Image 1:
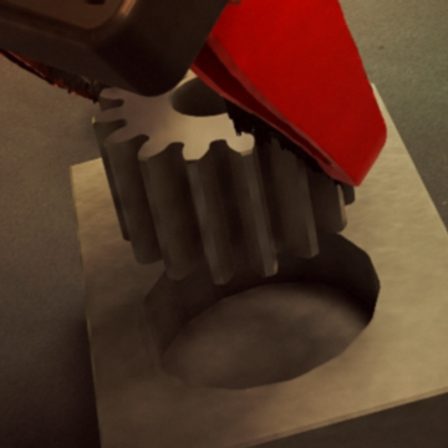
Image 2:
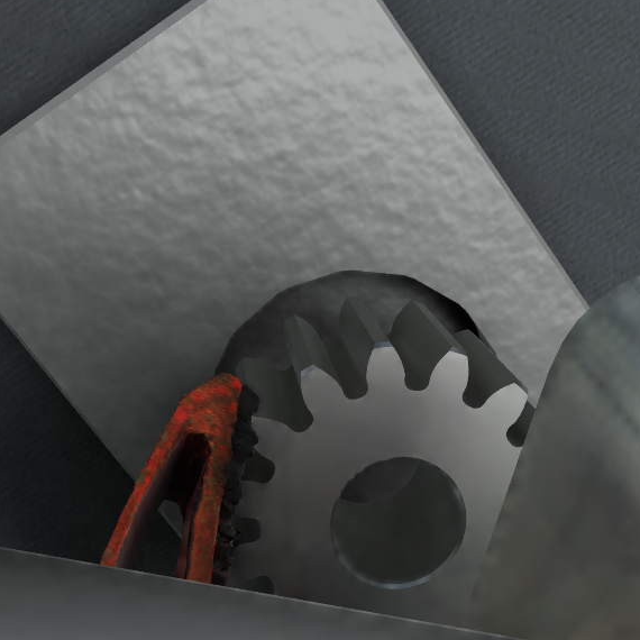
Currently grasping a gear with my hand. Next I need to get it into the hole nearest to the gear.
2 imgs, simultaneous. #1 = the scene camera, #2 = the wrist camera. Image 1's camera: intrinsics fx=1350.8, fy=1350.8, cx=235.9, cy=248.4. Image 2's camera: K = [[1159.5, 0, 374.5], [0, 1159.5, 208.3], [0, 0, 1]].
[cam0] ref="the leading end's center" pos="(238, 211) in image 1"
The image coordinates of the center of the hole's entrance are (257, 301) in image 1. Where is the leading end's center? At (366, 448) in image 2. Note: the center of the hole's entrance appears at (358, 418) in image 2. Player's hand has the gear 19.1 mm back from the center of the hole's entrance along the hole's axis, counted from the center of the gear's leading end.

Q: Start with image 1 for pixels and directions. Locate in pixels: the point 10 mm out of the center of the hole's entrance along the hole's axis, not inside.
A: (246, 260)
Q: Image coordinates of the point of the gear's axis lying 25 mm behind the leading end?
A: (214, 92)
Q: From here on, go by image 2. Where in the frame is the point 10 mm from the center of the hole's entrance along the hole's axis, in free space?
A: (365, 443)
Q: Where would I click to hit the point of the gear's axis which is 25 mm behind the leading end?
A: (398, 522)
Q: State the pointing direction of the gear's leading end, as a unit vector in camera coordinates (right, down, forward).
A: [-0.15, -0.14, 0.98]
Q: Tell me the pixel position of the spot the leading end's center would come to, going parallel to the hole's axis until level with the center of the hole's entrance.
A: (352, 400)
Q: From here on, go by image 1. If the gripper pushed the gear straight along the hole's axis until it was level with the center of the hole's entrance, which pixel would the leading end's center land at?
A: (259, 290)
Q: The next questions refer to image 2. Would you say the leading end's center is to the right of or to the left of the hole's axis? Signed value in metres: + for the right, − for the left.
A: -0.0001
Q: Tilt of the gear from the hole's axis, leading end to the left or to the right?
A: Left
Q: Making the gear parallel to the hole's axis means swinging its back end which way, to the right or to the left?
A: Left
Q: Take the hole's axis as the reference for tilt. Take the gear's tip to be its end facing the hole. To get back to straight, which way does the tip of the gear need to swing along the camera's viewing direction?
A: Toward the camera
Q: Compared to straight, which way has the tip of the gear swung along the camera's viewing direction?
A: Away from the camera
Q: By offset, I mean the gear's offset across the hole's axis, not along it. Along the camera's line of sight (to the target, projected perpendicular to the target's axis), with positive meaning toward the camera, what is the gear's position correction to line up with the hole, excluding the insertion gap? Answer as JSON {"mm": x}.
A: {"mm": -3.0}
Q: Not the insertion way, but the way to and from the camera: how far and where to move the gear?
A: 3.0 mm farther from the camera
